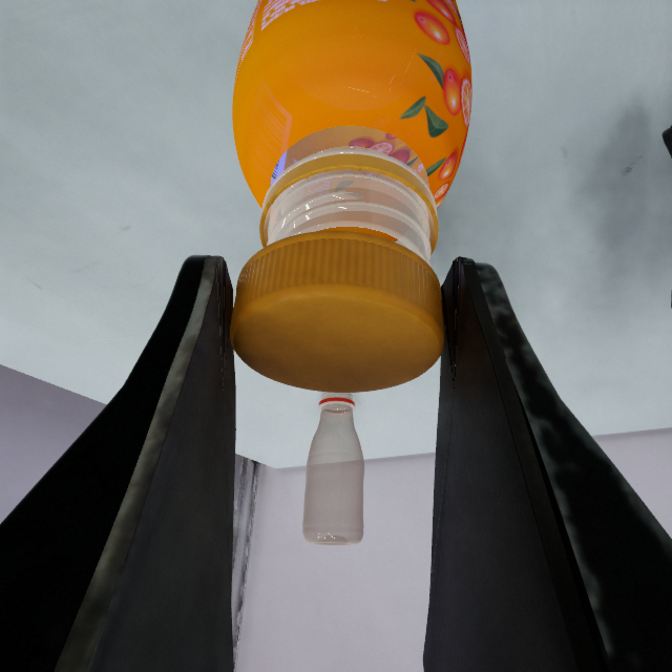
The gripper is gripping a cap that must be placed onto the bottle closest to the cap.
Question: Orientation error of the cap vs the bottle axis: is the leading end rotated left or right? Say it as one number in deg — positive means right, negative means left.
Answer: 1
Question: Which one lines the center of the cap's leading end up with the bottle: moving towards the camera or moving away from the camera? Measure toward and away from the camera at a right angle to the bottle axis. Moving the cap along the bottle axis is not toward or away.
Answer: away
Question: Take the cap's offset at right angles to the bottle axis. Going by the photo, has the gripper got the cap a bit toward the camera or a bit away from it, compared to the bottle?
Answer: A bit toward the camera, 2.2 mm.
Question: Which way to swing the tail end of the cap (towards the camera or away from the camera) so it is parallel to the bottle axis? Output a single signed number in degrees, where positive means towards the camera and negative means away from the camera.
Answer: 1
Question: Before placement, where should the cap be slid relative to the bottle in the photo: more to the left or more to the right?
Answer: It should be slid more to the right.
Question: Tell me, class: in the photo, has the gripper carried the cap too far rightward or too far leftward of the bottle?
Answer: It has carried it too far leftward.
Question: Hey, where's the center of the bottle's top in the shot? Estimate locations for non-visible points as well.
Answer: (347, 280)
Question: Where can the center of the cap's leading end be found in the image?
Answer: (338, 302)
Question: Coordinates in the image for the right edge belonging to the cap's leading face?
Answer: (438, 305)
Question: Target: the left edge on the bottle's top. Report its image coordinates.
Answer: (268, 279)
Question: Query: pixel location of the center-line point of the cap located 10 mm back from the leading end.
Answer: (336, 346)
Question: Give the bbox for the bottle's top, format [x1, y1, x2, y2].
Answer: [268, 221, 427, 322]
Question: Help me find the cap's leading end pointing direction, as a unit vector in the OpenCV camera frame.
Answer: [0.04, -0.87, 0.50]
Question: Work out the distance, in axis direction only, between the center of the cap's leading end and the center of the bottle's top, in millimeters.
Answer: 7.1 mm
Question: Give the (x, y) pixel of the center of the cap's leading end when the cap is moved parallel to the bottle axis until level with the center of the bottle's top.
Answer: (339, 274)
